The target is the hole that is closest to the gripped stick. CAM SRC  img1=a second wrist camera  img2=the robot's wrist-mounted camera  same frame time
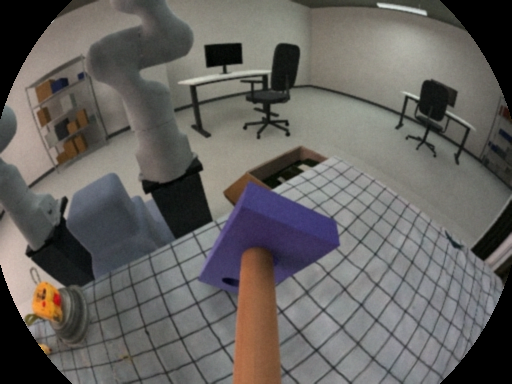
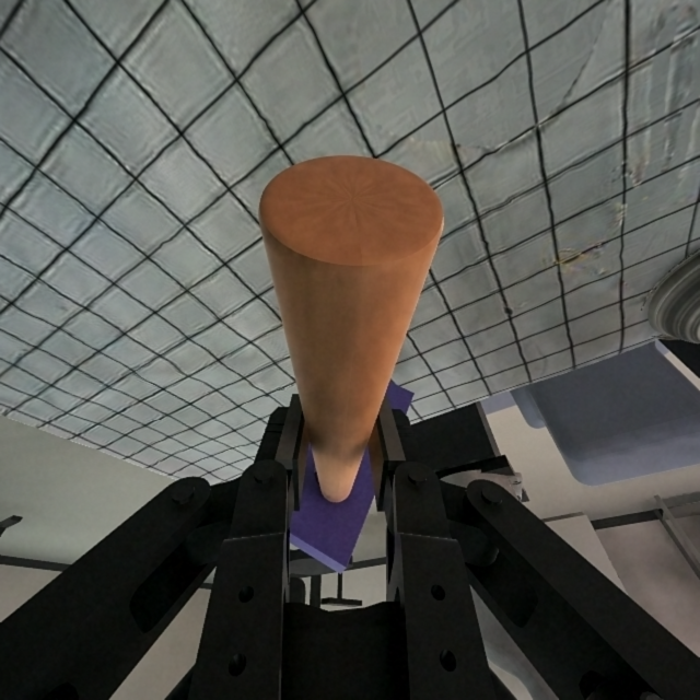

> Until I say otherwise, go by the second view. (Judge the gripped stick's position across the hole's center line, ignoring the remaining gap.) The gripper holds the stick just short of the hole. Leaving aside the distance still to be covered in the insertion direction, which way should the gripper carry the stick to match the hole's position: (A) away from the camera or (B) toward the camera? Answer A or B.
A
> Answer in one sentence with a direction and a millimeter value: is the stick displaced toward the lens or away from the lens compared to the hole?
It is displaced 9.5 mm toward the lens.
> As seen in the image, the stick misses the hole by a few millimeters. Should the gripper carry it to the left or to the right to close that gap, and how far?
To the left, 7.0 mm
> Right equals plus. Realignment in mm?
-7.0 mm
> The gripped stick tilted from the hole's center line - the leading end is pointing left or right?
Right
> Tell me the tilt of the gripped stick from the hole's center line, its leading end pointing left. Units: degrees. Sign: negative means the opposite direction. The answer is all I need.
-4
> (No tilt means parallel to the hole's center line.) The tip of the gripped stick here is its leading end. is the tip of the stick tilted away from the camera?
yes
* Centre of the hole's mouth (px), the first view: [261, 260]
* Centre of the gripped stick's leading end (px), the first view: [257, 257]
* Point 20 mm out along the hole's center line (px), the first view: [258, 281]
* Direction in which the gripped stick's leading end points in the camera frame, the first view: [0.01, -0.48, 0.88]
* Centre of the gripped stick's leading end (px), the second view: [336, 485]
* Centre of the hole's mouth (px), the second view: [331, 472]
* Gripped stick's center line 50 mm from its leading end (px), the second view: [336, 473]
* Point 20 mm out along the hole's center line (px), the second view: [335, 461]
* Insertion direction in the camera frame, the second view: [-0.20, 0.69, 0.69]
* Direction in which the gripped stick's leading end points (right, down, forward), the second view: [-0.05, 0.53, 0.85]
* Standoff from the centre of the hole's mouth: 3.3 mm
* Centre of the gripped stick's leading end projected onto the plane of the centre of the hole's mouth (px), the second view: [335, 487]
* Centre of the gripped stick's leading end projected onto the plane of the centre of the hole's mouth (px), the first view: [257, 253]
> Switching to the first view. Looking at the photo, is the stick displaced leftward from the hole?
Yes
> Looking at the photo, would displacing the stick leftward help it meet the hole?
No
